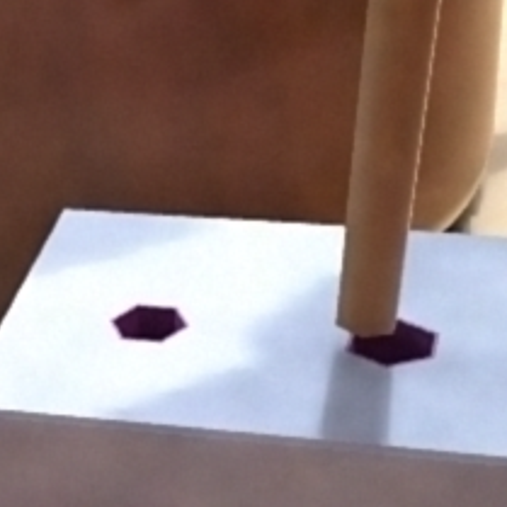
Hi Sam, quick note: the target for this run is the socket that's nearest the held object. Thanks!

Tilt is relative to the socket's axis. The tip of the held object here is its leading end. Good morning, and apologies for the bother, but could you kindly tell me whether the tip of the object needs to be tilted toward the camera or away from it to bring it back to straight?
Away
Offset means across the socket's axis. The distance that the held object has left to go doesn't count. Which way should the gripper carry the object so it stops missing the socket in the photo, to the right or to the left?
It should carry it to the right.
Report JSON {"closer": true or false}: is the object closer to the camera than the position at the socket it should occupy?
{"closer": true}
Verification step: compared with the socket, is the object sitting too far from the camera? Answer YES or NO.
NO
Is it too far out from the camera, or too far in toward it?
Too far in toward the camera, 0.9 mm.
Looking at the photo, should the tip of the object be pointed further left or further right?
It should be pointed further right.
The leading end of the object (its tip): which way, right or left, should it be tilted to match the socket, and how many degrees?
Right, 4°
